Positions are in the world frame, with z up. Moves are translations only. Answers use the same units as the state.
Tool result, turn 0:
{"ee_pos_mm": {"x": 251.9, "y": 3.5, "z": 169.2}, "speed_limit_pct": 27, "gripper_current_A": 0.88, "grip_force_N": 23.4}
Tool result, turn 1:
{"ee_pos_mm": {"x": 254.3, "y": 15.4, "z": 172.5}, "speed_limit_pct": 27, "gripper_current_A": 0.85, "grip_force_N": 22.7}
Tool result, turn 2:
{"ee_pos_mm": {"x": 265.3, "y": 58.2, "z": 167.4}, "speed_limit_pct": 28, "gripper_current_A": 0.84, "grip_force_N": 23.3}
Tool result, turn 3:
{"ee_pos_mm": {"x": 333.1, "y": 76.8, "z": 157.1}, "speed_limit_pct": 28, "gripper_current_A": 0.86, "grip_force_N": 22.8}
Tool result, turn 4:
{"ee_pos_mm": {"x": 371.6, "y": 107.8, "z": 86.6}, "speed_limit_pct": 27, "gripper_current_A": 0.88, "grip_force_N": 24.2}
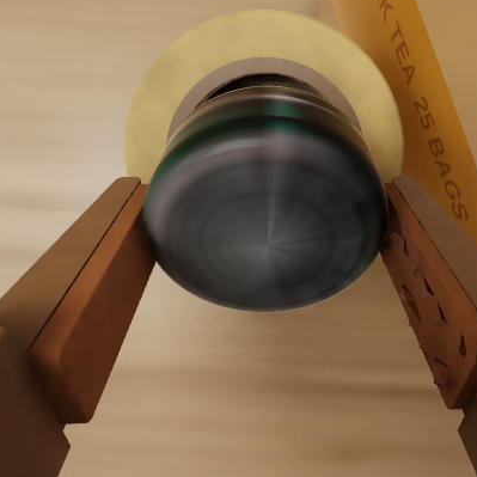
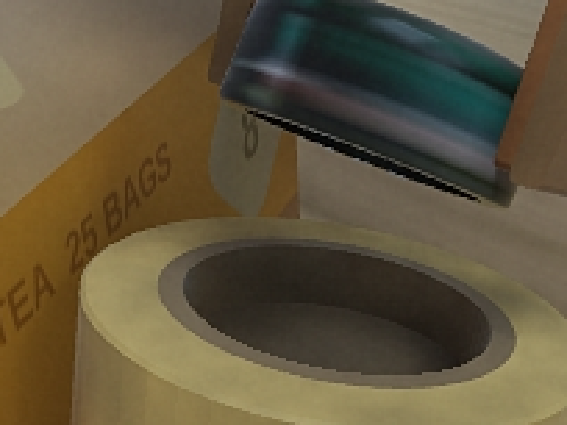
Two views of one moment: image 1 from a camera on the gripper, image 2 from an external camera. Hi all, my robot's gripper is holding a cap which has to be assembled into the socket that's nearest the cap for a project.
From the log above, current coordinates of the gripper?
{"x": 371.6, "y": 107.8, "z": 86.6}
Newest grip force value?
24.2 N
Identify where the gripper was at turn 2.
{"x": 265.3, "y": 58.2, "z": 167.4}
